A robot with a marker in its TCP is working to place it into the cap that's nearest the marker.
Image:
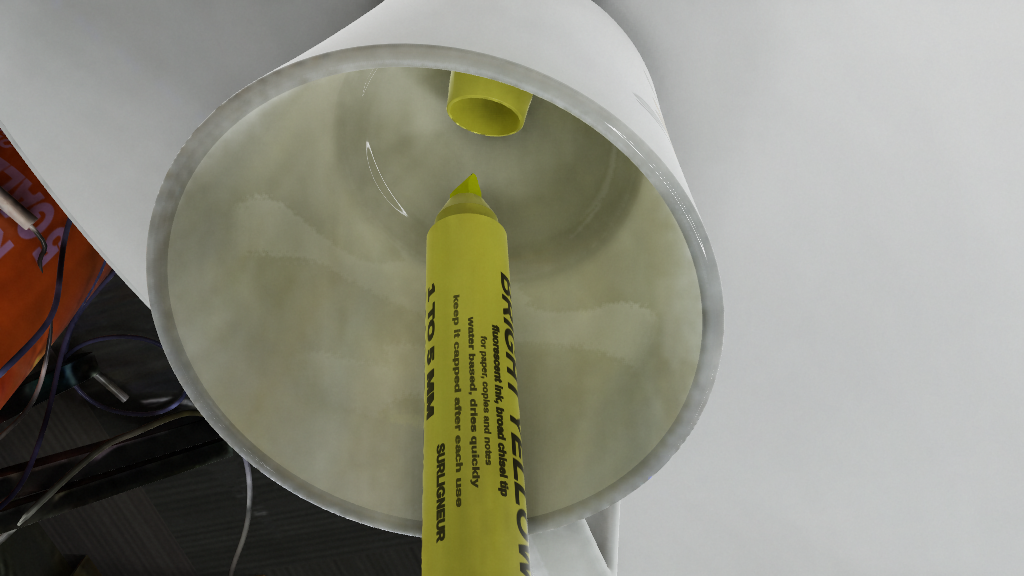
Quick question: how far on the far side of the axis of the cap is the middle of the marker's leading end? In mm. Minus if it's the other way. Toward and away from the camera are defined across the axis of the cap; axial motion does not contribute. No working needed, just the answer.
7.0

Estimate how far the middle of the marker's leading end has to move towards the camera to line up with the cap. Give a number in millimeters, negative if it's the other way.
7.0

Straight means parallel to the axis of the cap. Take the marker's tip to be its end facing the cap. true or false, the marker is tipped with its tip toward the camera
false

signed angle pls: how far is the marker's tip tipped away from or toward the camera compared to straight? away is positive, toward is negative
+18°

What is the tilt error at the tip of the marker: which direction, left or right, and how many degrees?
Left, 10°

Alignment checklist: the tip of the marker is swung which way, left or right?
left
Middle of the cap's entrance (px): (484, 117)
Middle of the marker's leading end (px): (467, 177)
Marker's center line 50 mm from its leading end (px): (473, 387)
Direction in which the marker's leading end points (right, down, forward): [-0.05, -0.81, 0.58]
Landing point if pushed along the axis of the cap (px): (477, 132)
